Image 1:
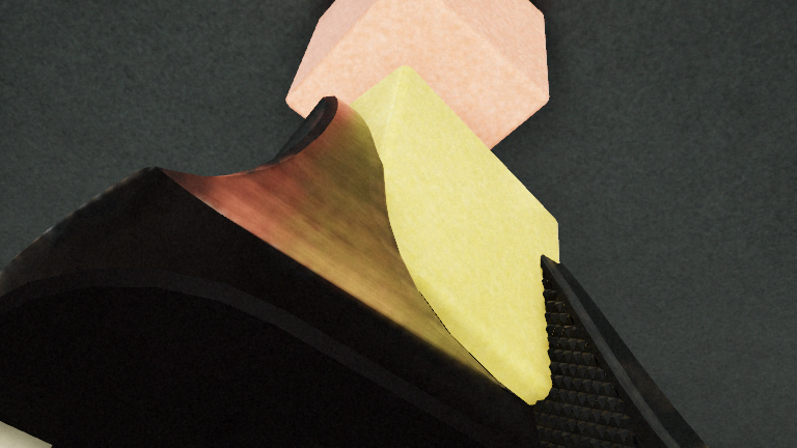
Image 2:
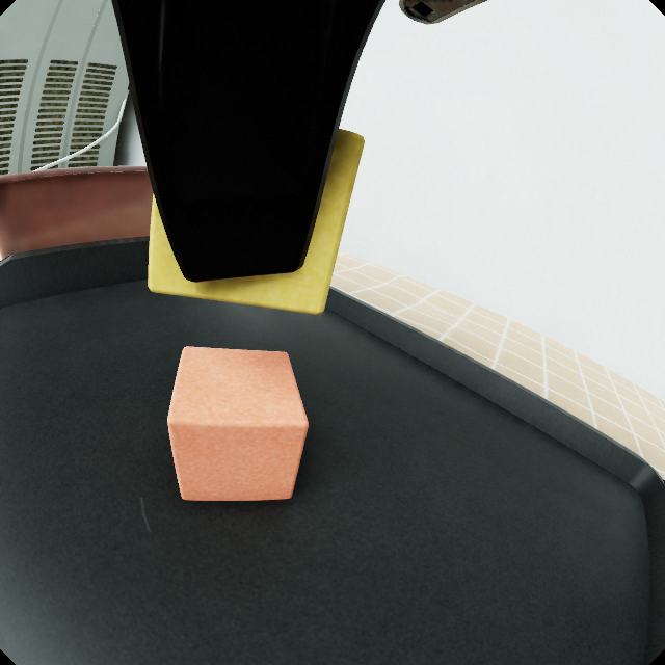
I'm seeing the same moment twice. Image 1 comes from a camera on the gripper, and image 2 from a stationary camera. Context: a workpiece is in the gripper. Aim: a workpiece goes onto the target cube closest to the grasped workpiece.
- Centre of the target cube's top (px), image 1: (413, 103)
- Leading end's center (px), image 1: (398, 201)
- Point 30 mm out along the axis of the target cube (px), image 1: (393, 205)
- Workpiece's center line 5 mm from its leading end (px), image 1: (394, 222)
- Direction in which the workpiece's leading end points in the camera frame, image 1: [0.12, -0.64, 0.76]
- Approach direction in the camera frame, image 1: [0.12, -0.63, 0.77]
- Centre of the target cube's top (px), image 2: (236, 379)
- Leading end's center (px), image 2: (243, 277)
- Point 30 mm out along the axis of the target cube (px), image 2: (246, 274)
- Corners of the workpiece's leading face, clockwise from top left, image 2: (146, 294), (191, 251), (309, 268), (323, 318)
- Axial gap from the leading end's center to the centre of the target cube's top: 29 mm
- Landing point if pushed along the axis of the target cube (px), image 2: (234, 378)
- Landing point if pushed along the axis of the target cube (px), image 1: (417, 102)
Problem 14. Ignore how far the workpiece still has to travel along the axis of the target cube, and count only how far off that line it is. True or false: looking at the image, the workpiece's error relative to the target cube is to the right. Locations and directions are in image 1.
True
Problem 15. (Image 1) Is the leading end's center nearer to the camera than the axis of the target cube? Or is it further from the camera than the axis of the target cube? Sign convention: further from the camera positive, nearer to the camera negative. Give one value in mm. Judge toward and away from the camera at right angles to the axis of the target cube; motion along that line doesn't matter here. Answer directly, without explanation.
0
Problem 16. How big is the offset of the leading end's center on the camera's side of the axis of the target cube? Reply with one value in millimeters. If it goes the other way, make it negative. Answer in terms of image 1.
0
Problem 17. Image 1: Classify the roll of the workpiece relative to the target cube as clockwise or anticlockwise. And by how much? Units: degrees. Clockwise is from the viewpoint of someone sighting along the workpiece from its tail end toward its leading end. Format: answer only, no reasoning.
7° clockwise
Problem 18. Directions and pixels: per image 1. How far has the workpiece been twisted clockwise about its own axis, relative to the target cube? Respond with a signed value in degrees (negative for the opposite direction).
7
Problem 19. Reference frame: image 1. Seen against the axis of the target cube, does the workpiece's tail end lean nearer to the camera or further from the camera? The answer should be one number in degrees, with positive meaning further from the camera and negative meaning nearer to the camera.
1
